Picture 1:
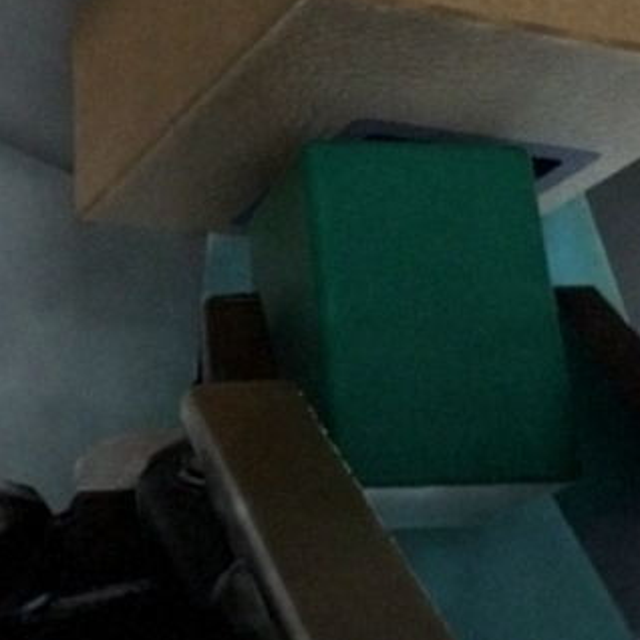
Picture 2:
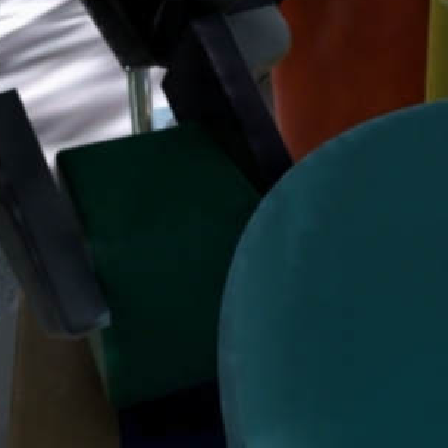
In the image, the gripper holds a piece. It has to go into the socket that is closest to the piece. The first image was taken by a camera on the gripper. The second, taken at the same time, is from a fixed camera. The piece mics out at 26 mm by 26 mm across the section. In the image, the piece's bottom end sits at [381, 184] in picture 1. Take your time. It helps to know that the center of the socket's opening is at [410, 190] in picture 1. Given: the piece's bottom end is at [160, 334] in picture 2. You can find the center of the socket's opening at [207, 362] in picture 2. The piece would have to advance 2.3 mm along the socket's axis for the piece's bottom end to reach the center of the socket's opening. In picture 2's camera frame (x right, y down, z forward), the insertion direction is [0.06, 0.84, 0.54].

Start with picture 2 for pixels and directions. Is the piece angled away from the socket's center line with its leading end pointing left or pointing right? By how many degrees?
Left, 1°

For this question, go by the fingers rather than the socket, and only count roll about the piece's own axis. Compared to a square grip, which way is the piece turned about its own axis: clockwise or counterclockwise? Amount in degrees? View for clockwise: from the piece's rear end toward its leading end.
Clockwise, 10°

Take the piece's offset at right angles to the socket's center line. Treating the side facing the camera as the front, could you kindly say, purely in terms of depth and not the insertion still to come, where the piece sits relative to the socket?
Behind it

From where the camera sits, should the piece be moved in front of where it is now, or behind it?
in front

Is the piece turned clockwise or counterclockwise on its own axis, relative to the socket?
Counterclockwise

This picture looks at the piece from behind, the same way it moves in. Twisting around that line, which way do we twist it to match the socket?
Clockwise.

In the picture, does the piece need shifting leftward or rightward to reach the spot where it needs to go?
It needs shifting rightward.

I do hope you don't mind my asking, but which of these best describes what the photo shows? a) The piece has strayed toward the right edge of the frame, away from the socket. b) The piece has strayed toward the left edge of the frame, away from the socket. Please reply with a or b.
b

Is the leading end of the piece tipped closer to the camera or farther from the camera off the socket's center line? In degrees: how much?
0°
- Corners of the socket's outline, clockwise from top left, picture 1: [261, 218], [369, 132], [568, 161], [444, 238]
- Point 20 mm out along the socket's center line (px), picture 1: [429, 354]
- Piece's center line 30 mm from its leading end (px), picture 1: [412, 450]
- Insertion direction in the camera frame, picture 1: [-0.07, -0.90, 0.43]
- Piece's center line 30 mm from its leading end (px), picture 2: [153, 204]
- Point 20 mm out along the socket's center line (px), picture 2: [206, 279]
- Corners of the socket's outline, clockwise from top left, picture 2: [126, 315], [261, 299], [303, 417], [140, 439]
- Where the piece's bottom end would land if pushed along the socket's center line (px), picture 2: [161, 342]
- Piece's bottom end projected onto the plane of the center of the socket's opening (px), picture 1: [379, 165]

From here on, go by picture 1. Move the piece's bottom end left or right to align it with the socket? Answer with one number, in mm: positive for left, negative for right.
-3.2

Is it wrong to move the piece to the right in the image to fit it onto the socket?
No
